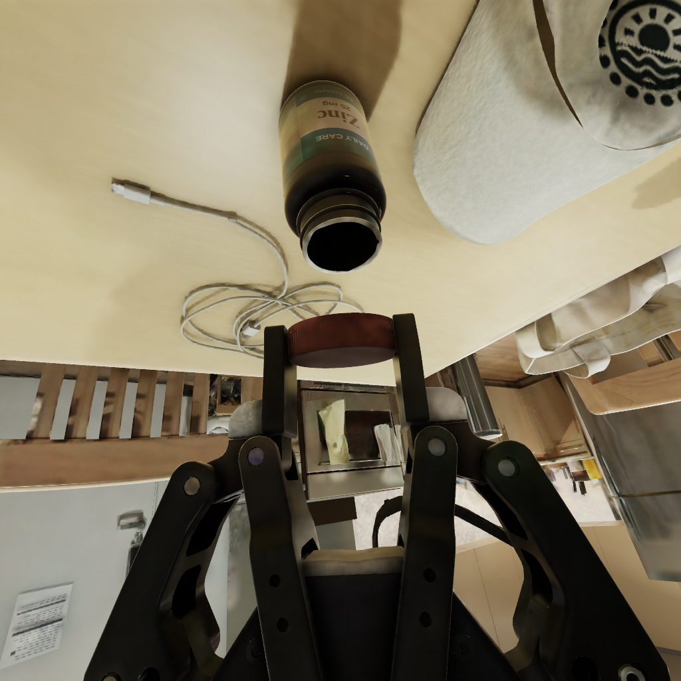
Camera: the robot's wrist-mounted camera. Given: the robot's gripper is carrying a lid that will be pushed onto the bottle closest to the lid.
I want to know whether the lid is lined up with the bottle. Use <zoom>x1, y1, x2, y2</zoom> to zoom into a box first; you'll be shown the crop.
<zoom>210, 220, 420, 430</zoom>
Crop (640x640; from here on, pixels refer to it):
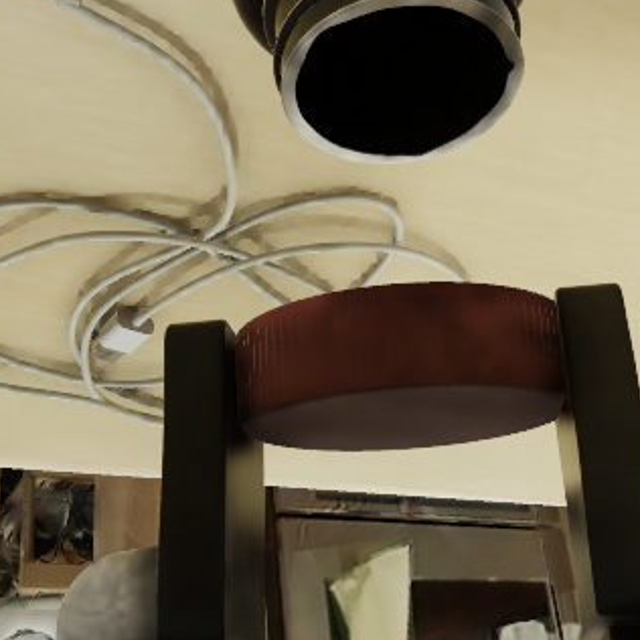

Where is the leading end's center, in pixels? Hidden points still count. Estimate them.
[401, 336]

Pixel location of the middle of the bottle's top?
[403, 89]

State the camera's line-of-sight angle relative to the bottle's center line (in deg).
49.0 deg

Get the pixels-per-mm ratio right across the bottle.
7.0

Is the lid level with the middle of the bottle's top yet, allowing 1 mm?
No

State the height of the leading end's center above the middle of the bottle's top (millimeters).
40.3 mm

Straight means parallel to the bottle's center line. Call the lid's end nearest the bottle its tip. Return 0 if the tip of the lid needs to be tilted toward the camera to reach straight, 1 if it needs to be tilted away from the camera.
1

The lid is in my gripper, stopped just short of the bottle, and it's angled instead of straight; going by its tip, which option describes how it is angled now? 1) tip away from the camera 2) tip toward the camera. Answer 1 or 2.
2

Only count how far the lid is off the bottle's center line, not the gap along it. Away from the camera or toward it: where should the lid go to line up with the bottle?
Away from it

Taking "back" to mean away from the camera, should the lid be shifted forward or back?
back

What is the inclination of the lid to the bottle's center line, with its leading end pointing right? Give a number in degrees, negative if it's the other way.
4.3

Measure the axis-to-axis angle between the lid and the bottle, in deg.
12.5 deg
